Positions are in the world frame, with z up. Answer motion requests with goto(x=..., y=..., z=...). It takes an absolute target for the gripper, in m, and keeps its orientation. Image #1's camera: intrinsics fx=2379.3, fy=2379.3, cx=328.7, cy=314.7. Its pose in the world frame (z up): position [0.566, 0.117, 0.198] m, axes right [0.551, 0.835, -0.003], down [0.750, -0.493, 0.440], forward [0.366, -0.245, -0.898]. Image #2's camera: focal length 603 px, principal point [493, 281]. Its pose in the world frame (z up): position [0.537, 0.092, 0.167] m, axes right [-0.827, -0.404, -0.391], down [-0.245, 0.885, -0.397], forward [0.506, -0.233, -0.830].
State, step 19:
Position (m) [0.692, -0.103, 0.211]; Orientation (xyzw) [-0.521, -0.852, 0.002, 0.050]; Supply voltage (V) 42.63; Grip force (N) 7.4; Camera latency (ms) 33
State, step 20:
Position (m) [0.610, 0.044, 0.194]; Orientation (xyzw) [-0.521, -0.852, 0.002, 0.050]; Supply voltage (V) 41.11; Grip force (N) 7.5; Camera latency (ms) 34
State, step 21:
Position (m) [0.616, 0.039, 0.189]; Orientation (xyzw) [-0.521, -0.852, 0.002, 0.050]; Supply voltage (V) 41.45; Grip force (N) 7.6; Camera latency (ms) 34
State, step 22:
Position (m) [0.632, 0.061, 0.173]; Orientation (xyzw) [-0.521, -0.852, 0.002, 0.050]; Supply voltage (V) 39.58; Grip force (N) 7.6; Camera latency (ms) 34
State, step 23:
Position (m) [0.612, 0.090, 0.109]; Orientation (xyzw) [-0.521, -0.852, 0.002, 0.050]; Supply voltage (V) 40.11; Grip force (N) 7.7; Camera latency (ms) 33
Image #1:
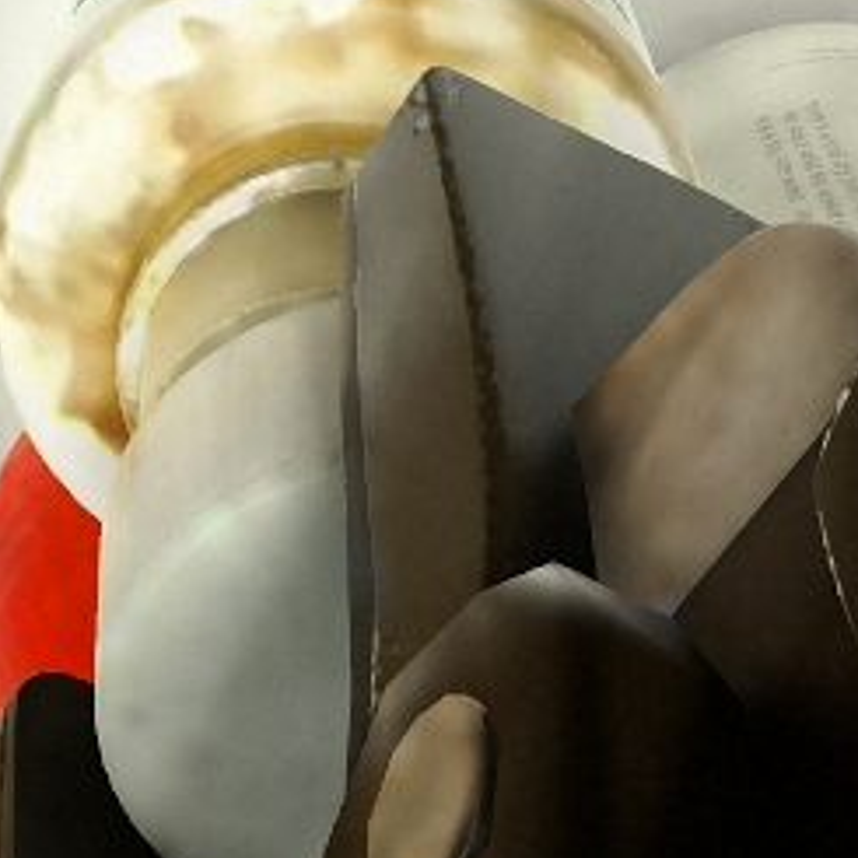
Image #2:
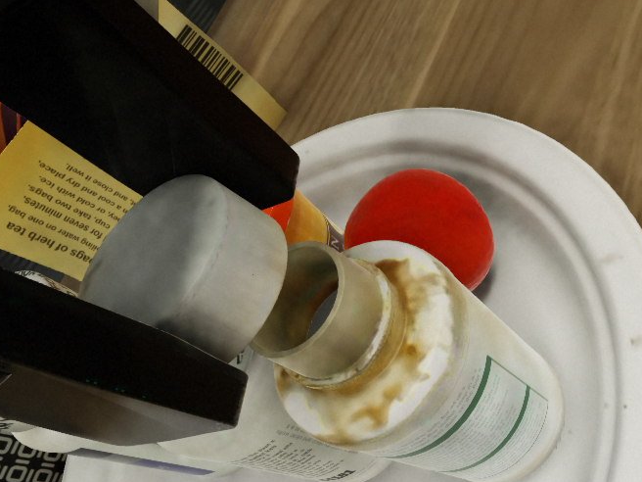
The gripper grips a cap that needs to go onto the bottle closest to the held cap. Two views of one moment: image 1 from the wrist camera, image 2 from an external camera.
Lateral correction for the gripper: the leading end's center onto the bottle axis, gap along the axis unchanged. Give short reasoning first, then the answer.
Now at [0.612, 0.090, 0.109]
Move by [0.003, -0.005, 0.000]
x: 0.612 + 0.003 = 0.615
y: 0.090 - 0.005 = 0.085
z: 0.109 + 0.000 = 0.109
Final answer: goto(x=0.615, y=0.085, z=0.109)

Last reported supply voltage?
40.11 V

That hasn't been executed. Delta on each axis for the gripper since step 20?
[0.002, 0.046, -0.085]
